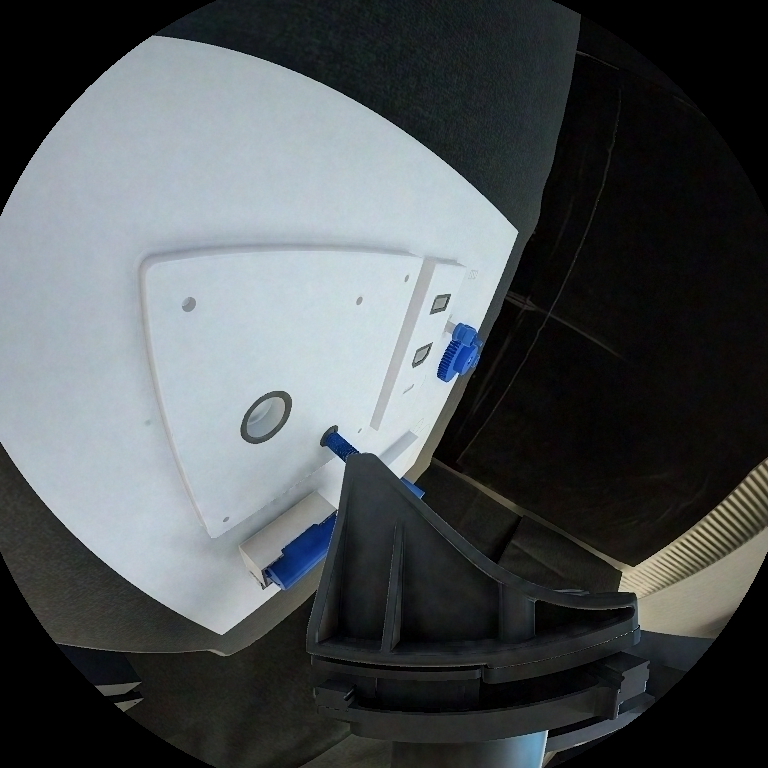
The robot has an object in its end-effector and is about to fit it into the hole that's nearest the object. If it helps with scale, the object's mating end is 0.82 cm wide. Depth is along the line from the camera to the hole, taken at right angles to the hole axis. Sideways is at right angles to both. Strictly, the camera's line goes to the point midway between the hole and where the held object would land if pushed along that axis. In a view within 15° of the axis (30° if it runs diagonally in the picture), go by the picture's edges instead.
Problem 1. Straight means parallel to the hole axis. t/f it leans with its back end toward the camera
true
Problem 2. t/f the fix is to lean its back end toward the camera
false
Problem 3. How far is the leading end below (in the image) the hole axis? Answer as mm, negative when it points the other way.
+0.3
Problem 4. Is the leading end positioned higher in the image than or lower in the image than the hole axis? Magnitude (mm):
Lower, 0.3 mm
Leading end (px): [331, 438]
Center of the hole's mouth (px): [329, 436]
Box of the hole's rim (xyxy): [322, 428, 335, 443]
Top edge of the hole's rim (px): [334, 429]
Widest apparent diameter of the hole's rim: 18 px
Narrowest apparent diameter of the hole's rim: 7 px
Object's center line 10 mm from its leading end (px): [344, 450]
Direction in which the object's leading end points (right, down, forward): [-0.71, -0.45, 0.54]
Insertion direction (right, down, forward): [-0.78, -0.50, 0.37]
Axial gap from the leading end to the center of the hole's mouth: 1.7 mm
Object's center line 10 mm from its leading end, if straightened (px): [346, 450]
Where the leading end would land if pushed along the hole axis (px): [328, 436]
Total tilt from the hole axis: 11.0°
